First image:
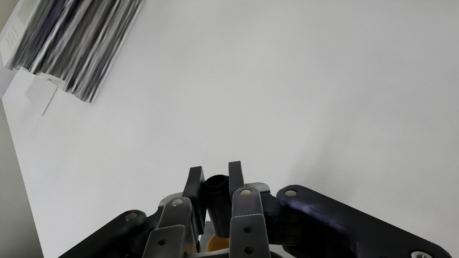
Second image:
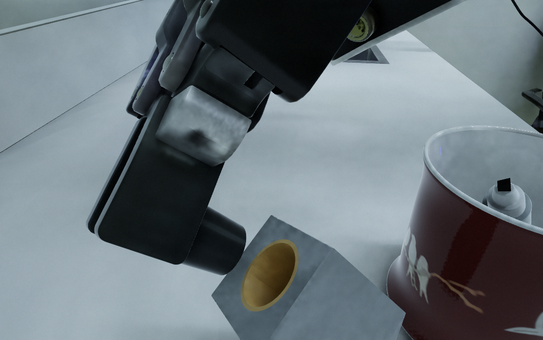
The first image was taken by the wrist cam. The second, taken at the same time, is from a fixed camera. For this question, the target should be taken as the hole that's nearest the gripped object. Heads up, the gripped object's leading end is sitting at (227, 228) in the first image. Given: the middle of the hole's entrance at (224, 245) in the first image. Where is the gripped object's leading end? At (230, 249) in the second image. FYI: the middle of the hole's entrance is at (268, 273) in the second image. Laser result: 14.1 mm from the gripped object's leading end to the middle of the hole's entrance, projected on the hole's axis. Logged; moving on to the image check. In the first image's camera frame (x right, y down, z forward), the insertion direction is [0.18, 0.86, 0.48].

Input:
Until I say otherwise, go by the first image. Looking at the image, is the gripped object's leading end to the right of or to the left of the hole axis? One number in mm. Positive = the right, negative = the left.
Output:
5
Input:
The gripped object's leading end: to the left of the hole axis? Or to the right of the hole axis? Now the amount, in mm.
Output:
5 mm right
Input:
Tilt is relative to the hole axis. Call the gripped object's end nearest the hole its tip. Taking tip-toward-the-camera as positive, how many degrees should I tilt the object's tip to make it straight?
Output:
-11 degrees
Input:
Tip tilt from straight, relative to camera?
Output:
11° toward the camera.
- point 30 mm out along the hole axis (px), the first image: (214, 211)
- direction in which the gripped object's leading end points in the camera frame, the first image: [0.19, 0.94, 0.30]
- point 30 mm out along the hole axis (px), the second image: (199, 222)
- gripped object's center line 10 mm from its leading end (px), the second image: (204, 238)
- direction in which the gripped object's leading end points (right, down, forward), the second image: [0.74, 0.45, 0.50]
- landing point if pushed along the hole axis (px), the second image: (260, 271)
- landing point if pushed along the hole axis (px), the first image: (231, 244)
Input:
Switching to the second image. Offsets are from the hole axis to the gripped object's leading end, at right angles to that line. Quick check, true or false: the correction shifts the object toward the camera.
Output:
True
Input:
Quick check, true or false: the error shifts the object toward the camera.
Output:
False
